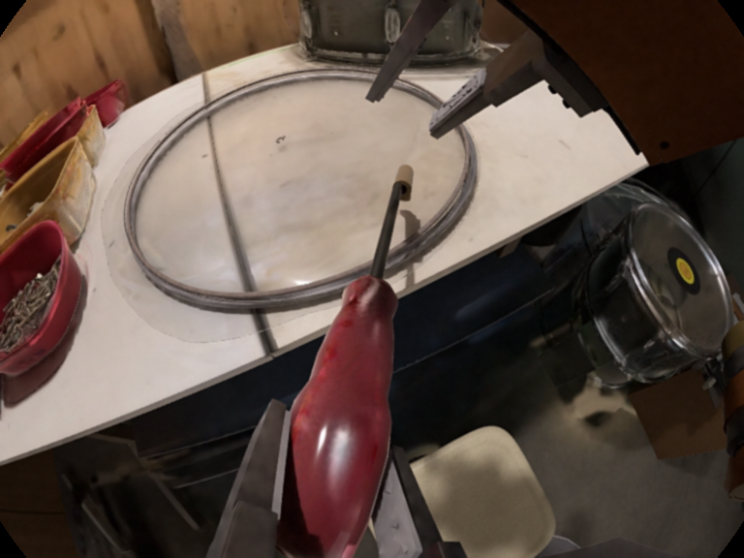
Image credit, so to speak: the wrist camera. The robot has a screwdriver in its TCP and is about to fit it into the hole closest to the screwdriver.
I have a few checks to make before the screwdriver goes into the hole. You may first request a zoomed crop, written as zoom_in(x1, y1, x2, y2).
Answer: zoom_in(360, 140, 460, 240)
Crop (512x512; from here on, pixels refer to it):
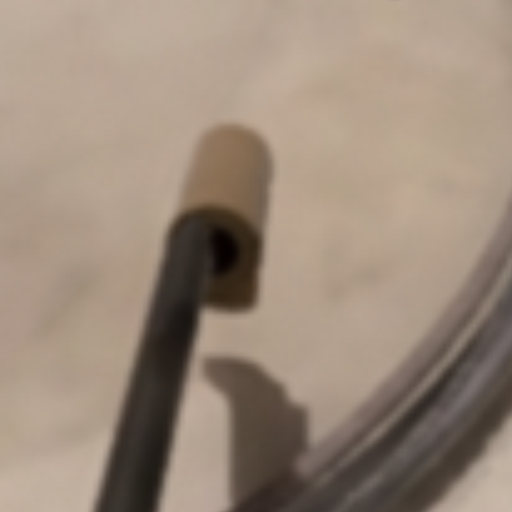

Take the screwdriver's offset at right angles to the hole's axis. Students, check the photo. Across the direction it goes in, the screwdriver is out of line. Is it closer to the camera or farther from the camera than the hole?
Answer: Closer

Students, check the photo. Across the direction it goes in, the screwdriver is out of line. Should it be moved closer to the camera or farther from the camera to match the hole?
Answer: Farther

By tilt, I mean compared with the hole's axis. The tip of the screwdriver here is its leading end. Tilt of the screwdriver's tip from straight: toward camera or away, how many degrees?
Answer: Toward, 8°

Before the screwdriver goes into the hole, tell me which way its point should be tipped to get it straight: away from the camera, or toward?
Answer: Away
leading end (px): [196, 221]
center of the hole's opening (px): [212, 250]
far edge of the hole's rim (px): [206, 275]
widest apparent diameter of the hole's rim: 54 px
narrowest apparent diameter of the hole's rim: 49 px
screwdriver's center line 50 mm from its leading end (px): [141, 447]
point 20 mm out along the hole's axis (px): [200, 308]
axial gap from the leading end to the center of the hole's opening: 1 mm
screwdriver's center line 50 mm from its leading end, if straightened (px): [154, 385]
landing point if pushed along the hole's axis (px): [197, 218]
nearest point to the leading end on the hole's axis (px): [211, 253]
